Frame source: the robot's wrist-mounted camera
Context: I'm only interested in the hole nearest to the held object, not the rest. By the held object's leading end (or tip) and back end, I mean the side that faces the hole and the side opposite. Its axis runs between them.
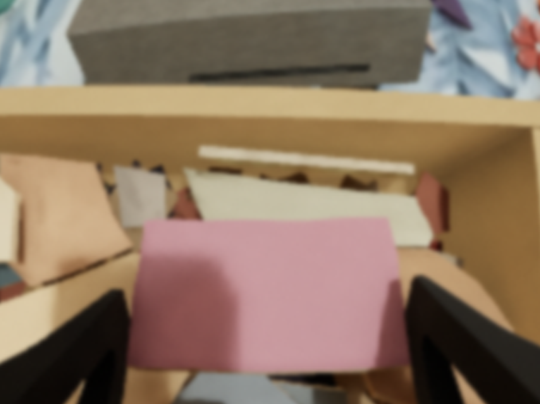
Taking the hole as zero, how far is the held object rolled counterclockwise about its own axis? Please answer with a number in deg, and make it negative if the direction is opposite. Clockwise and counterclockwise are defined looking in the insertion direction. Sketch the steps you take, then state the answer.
Across its leading end, its midline runs from (146, 221) to (386, 217)
Matched to the hole, that would run from (148, 225) to (387, 214)
So it's rolled about 4° clockwise
Answer: -4
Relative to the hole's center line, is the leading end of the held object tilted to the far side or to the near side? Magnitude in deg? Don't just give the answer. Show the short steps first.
If it were straight, the held object would be seen about 60° from end-on
It's seen about 61° from end-on
Its back end leans 61 - 60 = 1° to the far side, so its leading end points to the near side
Answer: 1° to the near side
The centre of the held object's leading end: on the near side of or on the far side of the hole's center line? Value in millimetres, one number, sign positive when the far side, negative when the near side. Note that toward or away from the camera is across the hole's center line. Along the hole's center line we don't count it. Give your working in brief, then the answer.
Leading end at (266, 221), hole at (277, 72)
Gap along the axis ≈ 69.2 mm
Pushed straight in, it lands at (264, 58)
Its miss has a component of 14.9 px to the near side
Scale that way ≈ 2.0 px/mm
Offset = 14.9 / 2.0 = 7.4 mm
Answer: -7.4
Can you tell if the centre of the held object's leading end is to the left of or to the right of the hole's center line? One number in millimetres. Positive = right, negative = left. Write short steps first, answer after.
Leading end at (266, 221), hole at (277, 72)
Gap along the axis ≈ 69.2 mm
Pushed straight in, it lands at (264, 58)
Its miss has a component of 12.8 px left
Scale that way ≈ 2.66 px/mm
Offset = 12.8 / 2.66 = 4.8 mm
Answer: -4.8
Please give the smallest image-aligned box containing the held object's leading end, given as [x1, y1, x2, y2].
[145, 214, 387, 224]
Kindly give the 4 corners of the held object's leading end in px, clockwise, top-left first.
(145, 218), (387, 214), (385, 220), (147, 224)
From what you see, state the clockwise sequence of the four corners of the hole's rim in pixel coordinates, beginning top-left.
(186, 75), (369, 64), (368, 71), (188, 83)
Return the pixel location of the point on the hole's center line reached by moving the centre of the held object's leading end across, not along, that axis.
(283, 233)
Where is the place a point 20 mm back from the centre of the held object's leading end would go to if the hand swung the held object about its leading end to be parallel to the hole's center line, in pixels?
(266, 288)
